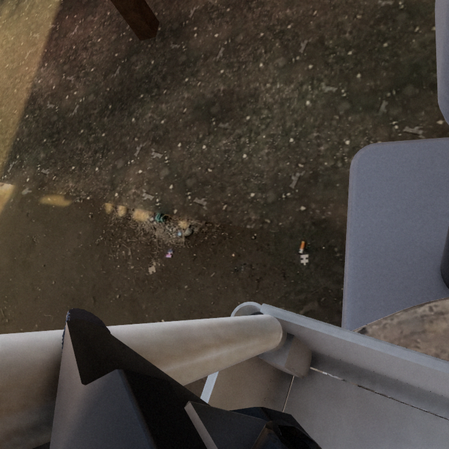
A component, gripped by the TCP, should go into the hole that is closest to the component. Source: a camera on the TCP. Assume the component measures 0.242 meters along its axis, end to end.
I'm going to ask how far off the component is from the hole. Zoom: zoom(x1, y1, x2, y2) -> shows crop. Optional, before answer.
zoom(180, 250, 320, 390)
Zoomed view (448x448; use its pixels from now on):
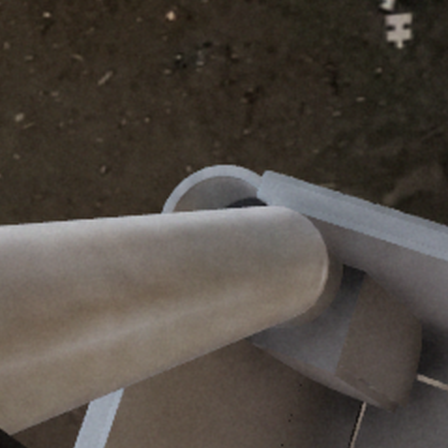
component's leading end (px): (274, 262)
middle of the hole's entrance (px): (220, 232)
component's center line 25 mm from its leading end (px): (220, 275)
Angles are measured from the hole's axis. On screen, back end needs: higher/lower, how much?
Higher, 9°
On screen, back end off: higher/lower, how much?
Lower, 9°
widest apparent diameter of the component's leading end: 115 px
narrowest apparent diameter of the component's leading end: 107 px
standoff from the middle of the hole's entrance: 0.0028 m
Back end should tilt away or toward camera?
away
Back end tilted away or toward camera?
toward
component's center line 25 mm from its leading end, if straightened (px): (210, 229)
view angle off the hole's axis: 21°
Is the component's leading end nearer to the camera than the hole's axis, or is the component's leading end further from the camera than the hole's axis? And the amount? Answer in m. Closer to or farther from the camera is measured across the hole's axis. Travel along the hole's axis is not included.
0.0096 m nearer
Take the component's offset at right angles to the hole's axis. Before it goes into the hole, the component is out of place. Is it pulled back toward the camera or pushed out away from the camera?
Pulled back
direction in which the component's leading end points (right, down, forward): [0.33, 0.18, 0.93]
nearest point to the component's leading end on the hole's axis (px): (213, 228)
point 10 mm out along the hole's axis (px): (194, 219)
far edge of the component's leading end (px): (225, 238)
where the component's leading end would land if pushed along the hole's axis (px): (281, 265)
